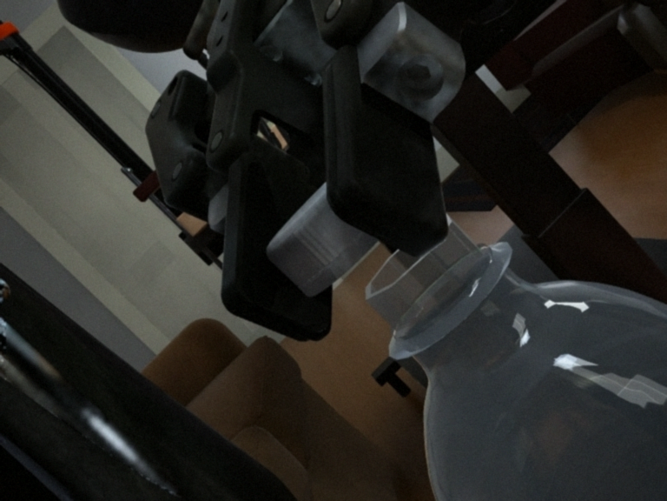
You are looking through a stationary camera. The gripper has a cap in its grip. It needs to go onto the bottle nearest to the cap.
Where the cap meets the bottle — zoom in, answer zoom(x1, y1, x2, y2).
zoom(270, 140, 480, 350)
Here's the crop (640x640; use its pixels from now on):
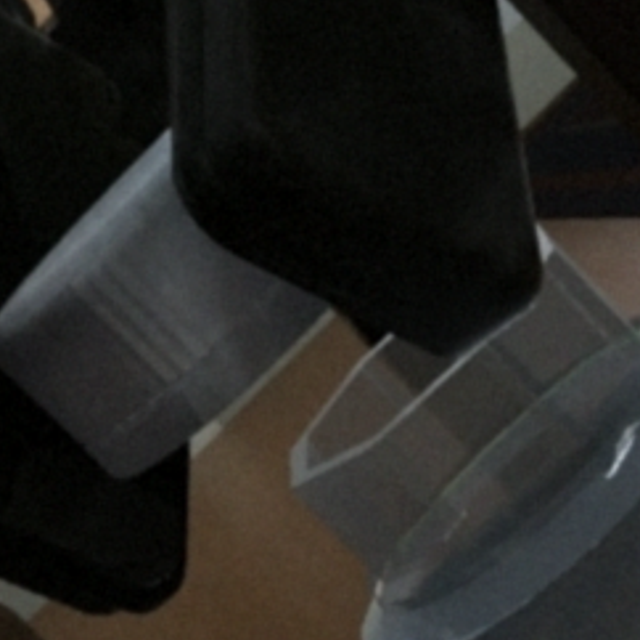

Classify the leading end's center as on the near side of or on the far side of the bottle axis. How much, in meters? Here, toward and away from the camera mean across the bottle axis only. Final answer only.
Far side, 0.0005 m

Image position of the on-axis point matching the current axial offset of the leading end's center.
[329, 262]

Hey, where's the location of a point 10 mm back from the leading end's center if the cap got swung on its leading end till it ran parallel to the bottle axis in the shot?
[163, 198]

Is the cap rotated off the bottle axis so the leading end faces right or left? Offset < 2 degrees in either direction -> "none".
none

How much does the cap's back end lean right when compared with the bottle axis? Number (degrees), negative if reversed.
-1

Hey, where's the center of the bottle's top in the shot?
[416, 353]

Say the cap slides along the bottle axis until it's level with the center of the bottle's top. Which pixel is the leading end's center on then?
[361, 403]

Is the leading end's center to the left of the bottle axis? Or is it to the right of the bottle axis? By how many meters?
Left, 0.0047 m

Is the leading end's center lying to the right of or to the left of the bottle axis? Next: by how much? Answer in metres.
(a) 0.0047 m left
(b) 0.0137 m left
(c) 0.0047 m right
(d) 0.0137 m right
a

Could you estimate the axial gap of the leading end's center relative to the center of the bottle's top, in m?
0.0079 m

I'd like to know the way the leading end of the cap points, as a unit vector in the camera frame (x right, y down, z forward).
[0.71, 0.69, 0.12]

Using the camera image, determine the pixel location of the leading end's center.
[274, 314]

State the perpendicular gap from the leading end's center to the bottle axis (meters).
0.0047 m
